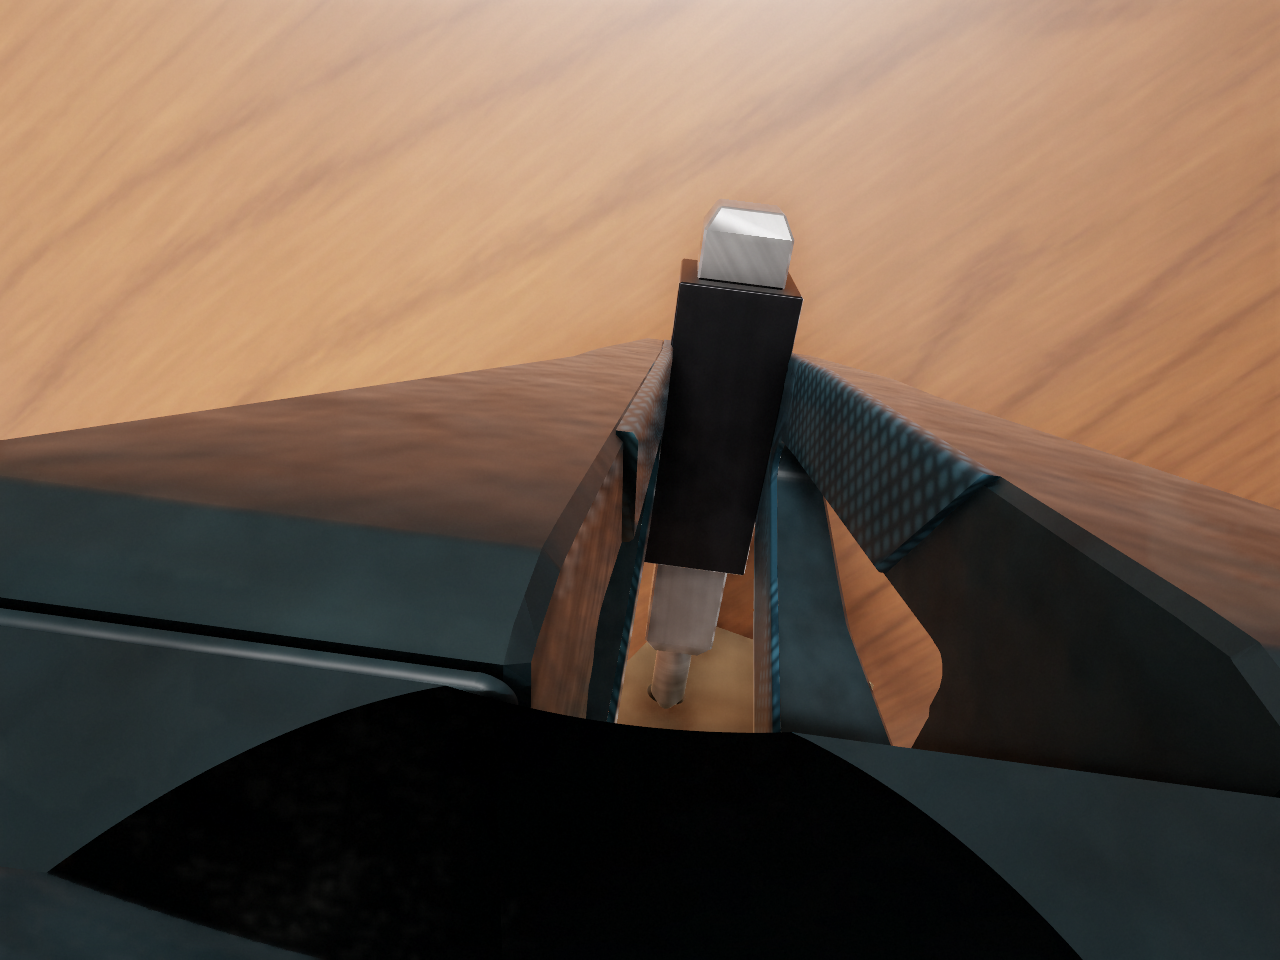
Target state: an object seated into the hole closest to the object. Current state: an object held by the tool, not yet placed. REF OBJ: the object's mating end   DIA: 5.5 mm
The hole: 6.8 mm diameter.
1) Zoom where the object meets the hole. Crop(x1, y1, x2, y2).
crop(520, 550, 820, 850)
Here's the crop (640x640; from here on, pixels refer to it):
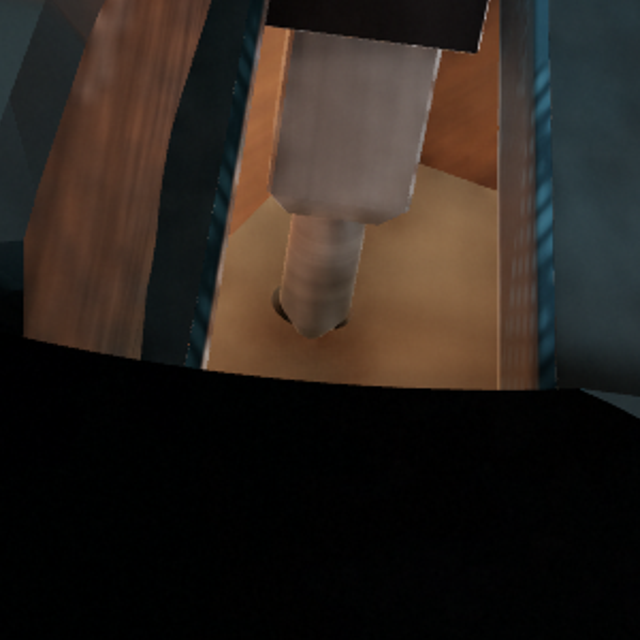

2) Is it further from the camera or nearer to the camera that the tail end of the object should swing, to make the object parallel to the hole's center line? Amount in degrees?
10° further

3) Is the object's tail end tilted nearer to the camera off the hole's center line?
yes

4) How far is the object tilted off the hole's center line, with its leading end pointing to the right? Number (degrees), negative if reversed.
1

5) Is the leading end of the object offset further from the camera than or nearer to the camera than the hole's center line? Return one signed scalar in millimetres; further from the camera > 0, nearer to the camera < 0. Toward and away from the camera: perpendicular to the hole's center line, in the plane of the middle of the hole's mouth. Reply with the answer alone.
-6

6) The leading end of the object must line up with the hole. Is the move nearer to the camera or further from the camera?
further

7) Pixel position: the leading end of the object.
(310, 329)

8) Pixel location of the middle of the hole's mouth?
(312, 304)

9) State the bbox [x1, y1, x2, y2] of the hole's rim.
[271, 280, 353, 330]

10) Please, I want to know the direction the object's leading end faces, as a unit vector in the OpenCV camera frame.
[-0.11, 0.88, 0.47]

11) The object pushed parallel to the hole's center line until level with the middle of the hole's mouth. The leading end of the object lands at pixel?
(306, 352)
